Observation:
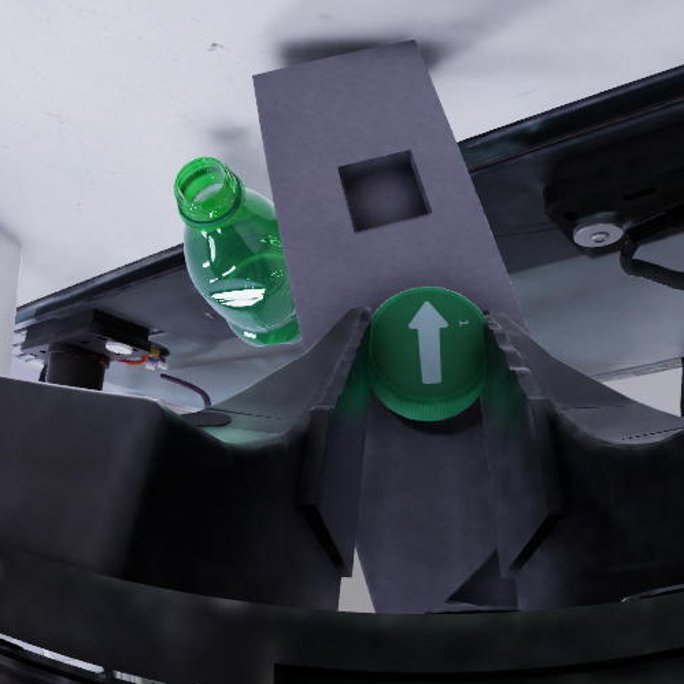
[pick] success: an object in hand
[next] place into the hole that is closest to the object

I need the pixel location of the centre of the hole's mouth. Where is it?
x=440, y=372

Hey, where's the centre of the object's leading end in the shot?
x=427, y=362

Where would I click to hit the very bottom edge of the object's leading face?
x=428, y=421

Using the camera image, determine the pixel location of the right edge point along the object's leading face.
x=489, y=361

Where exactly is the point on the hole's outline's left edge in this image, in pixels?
x=376, y=372

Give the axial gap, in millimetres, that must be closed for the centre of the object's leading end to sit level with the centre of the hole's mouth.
Hard to tell when looking along the axis: probably 5 to 23 mm. A look from the side would help.

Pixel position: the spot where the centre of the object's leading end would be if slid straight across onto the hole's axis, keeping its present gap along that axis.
x=443, y=357

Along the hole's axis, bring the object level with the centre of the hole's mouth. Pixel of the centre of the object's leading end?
x=426, y=377

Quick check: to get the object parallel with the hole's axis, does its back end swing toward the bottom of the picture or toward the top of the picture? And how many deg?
6° down

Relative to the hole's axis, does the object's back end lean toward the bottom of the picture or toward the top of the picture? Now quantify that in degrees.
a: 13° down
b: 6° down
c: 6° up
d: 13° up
c

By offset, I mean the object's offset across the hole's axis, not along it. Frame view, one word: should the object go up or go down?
up

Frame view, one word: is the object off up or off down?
down

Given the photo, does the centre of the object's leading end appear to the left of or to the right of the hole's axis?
Left
